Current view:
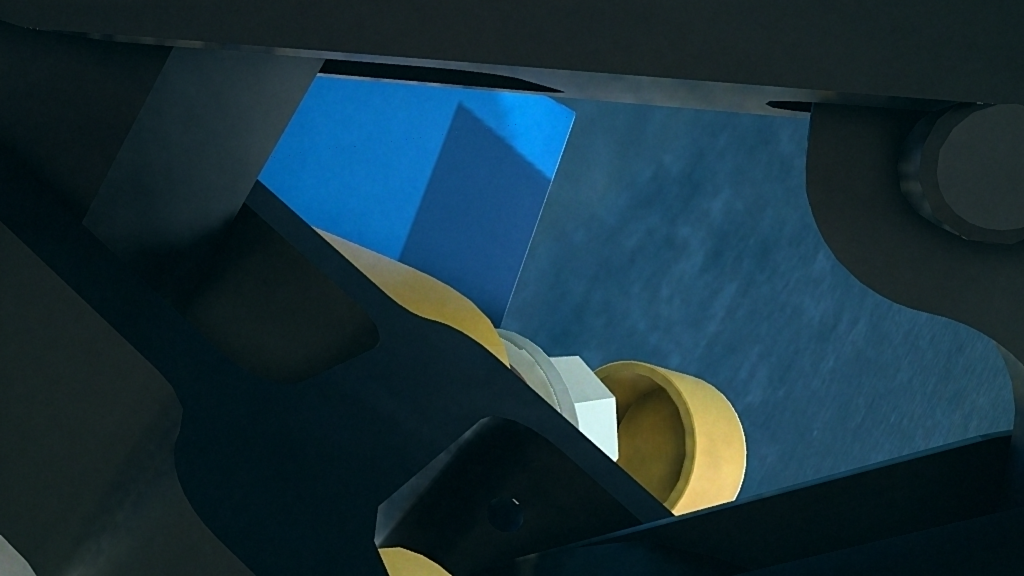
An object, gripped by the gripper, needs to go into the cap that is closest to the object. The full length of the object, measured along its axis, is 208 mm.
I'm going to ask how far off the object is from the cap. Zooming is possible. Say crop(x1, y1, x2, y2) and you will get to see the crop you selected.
crop(440, 276, 740, 576)
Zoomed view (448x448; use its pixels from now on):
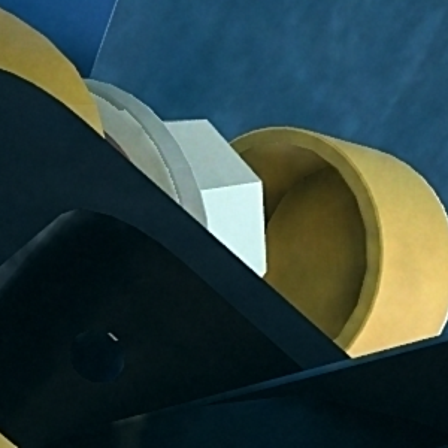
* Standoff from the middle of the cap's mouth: 13.1 mm
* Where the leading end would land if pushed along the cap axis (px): [245, 235]
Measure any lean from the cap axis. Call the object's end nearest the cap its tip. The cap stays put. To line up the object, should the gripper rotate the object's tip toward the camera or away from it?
Rotate the tip 3° toward the camera.
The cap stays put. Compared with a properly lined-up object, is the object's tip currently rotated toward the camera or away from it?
The tip is rotated 3° away from the camera.
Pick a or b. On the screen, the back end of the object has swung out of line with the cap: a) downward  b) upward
a
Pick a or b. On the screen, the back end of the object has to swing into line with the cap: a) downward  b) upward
b
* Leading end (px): [177, 223]
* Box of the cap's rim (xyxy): [180, 142, 366, 369]
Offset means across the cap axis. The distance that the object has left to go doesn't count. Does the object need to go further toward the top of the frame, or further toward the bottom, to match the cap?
Further toward the bottom
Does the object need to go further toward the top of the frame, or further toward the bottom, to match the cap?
Further toward the bottom
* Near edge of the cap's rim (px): [366, 271]
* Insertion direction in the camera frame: [0.65, 0.21, 0.73]
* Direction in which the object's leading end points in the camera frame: [0.63, 0.01, 0.77]
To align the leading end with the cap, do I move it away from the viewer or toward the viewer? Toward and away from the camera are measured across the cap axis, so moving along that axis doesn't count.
Toward
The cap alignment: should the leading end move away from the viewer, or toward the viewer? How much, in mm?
3.7 mm toward
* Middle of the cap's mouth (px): [269, 254]
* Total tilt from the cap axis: 12 deg
